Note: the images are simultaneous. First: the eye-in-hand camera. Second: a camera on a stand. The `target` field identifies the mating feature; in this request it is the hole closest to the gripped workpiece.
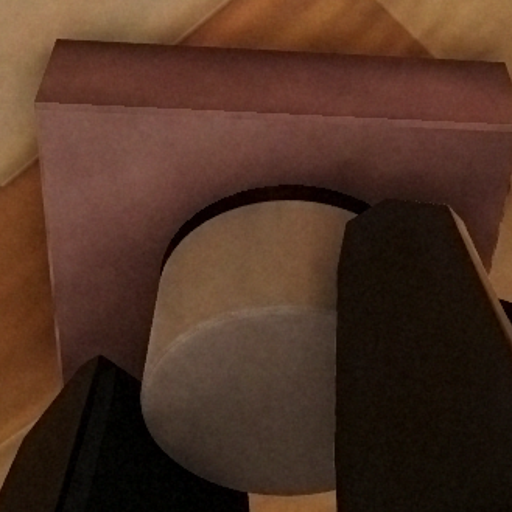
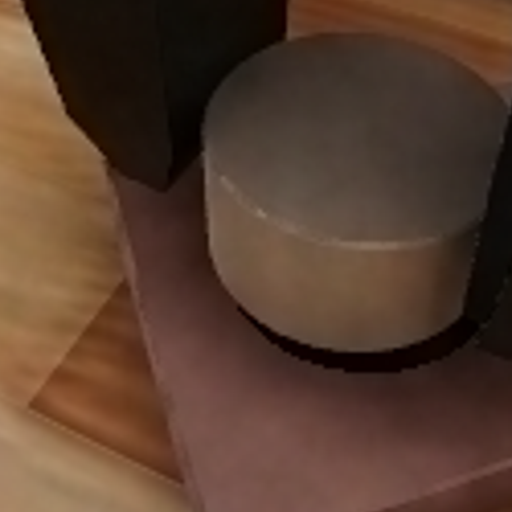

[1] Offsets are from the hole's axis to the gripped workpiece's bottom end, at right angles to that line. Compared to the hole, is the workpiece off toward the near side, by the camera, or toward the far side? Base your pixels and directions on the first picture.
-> Toward the near side, 1.6 mm.
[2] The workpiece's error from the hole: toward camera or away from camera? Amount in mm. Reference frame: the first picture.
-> Toward camera, 1.6 mm.
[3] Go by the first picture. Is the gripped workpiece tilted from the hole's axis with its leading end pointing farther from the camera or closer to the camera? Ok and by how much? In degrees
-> 0.7° farther
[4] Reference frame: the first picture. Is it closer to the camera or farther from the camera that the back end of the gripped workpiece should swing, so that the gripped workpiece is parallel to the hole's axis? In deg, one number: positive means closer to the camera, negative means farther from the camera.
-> -0.7
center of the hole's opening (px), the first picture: (288, 282)
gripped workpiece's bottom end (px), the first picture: (289, 295)
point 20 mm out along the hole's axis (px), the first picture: (289, 442)
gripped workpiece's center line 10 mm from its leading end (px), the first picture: (287, 372)
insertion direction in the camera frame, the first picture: [-0.04, -0.55, 0.83]
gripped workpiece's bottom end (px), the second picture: (350, 236)
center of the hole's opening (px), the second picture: (362, 255)
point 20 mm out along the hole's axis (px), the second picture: (385, 96)
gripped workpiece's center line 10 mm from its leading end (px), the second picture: (360, 160)
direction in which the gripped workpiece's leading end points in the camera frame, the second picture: [0.00, 0.66, 0.75]
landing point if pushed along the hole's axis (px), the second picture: (347, 259)
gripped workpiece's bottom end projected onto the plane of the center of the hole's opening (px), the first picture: (289, 271)
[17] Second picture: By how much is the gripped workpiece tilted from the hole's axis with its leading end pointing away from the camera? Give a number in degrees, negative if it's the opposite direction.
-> +1.4
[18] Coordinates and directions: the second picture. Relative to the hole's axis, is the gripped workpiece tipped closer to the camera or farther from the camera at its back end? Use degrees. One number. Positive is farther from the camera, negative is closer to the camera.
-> -1.4
